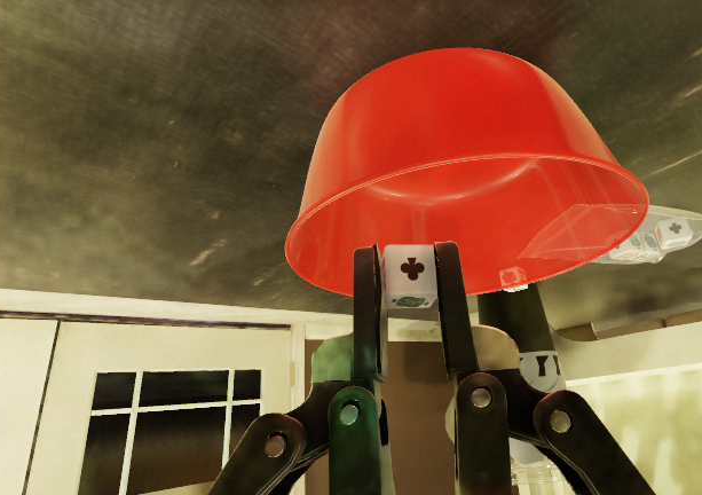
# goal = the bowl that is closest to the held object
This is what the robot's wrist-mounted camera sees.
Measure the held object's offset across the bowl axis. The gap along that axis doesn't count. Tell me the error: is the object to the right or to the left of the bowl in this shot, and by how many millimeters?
To the left, 18.8 millimeters
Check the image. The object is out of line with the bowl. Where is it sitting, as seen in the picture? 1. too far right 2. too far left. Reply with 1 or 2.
2
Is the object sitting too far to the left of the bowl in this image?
Yes
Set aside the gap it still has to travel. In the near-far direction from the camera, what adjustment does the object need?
Move it farther from the camera.
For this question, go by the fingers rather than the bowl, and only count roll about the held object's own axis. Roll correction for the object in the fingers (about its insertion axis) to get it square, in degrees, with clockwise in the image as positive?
-10.7°
